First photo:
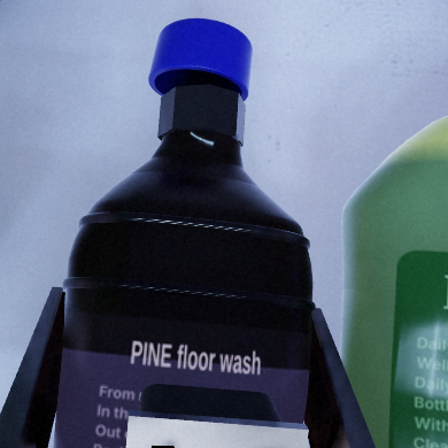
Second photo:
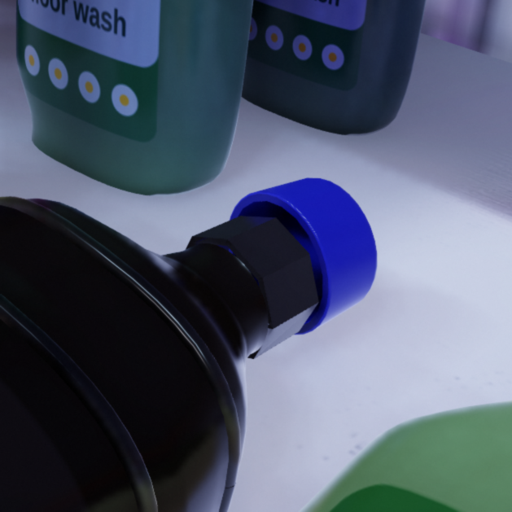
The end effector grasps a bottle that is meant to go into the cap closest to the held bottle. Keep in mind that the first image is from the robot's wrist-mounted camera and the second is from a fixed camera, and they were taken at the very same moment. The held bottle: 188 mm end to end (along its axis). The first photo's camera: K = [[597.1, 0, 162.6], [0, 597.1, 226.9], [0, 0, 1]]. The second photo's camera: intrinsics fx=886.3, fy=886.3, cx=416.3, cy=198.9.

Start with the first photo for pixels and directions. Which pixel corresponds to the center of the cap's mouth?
x=197, y=89
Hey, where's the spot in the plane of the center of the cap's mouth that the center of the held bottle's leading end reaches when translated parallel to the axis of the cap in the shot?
x=205, y=90
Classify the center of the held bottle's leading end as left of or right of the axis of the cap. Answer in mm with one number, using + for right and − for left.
2.4
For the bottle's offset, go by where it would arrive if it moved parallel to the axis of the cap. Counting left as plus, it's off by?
-2.4 mm
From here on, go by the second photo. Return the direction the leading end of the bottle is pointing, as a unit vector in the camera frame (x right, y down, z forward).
[0.57, -0.29, 0.77]
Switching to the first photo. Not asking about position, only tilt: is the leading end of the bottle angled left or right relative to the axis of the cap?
left
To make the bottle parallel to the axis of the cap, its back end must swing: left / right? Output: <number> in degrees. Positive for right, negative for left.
-4
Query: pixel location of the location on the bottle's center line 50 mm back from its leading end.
x=190, y=255
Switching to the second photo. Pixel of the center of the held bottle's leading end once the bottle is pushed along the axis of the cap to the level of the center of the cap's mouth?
x=283, y=267
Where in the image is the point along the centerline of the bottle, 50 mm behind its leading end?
x=62, y=378
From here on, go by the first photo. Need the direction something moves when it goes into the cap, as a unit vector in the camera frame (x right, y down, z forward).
[0.17, -0.97, 0.17]
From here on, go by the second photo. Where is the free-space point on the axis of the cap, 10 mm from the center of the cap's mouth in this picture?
x=239, y=280
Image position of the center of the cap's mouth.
x=275, y=264
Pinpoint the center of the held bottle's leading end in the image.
x=270, y=273
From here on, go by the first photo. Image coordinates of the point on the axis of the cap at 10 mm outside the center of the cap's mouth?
x=192, y=118
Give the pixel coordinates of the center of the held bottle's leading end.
x=203, y=101
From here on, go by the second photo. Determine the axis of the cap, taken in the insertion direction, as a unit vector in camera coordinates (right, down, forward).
[0.63, -0.27, 0.73]
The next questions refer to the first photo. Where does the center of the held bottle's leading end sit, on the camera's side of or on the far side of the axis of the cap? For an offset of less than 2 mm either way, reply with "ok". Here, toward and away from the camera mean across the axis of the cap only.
ok
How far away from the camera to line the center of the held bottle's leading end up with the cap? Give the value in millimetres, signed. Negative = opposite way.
0.4
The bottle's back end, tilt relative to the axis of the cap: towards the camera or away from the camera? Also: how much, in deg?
0°
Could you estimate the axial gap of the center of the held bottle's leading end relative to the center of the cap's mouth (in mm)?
3.8 mm
